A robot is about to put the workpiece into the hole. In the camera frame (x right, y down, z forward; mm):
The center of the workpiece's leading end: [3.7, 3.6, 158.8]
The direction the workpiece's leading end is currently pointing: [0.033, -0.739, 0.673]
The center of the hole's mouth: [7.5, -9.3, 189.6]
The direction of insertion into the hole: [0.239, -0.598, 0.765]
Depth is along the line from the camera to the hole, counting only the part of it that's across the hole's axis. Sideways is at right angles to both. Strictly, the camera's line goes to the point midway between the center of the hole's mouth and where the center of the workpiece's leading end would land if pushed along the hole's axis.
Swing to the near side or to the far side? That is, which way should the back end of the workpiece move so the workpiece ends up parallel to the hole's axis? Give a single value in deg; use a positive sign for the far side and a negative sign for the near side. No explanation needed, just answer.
-6.5
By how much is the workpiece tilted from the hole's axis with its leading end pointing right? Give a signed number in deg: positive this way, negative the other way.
-13.8
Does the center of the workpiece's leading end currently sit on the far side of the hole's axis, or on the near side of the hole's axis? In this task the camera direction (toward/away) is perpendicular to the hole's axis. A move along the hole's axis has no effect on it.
Near side
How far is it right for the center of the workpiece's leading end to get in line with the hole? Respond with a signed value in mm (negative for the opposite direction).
-1.6
